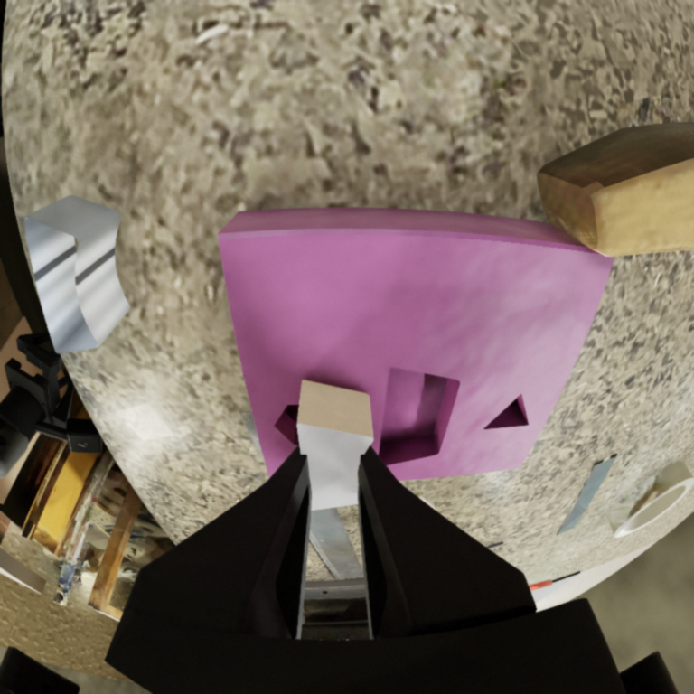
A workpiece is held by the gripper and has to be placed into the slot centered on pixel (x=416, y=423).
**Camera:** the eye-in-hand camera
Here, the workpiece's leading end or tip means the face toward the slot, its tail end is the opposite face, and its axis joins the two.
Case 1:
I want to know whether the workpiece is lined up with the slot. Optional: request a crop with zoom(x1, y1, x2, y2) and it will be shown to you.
zoom(110, 180, 470, 540)
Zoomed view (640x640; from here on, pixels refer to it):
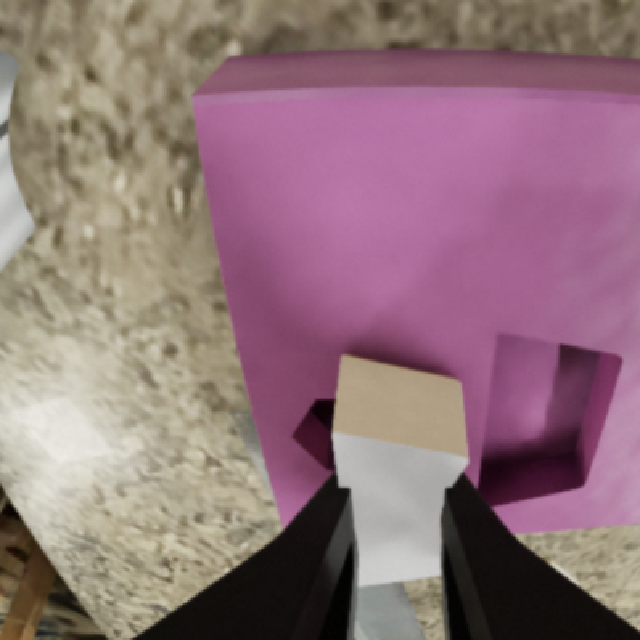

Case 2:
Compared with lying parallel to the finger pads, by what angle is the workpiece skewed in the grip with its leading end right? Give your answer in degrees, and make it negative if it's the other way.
0
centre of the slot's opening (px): (544, 432)
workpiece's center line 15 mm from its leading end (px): (403, 510)
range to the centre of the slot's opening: 12.5 cm

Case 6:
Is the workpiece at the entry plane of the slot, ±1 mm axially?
yes
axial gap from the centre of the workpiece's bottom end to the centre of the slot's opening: 1.0 mm
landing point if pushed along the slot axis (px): (403, 444)
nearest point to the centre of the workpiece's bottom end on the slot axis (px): (545, 435)
